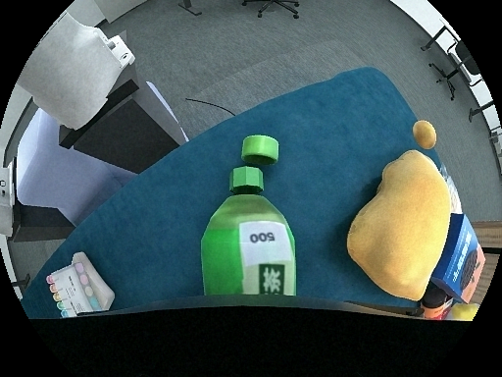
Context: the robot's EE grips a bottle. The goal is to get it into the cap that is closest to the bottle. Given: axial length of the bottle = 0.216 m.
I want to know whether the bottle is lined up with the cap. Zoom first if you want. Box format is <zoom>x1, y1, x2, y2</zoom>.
<zoom>190, 90, 370, 270</zoom>
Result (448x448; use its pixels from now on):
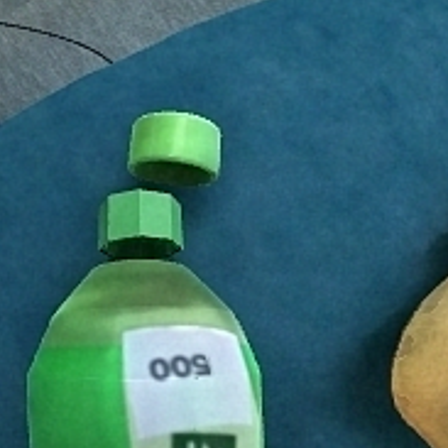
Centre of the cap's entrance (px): [172, 174]
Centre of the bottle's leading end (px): [139, 206]
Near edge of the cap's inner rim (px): [175, 161]
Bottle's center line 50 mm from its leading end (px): [142, 367]
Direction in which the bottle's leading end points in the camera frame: [-0.02, -0.95, 0.30]

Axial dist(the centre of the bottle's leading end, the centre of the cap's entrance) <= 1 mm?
No
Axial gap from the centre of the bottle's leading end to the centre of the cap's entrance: 13.6 mm
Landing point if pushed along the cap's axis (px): [144, 165]

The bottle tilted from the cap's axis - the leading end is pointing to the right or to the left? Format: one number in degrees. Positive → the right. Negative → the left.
-7.5

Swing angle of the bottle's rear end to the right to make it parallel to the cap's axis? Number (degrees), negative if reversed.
-7.5

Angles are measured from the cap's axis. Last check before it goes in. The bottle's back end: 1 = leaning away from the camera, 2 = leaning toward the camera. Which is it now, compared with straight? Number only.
2

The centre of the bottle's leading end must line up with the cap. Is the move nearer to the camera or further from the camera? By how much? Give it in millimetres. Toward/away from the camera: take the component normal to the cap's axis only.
Hard to tell from this view: somewhere between 4.0 mm nearer and 8.0 mm further. I'd look again from closer, or from another side.
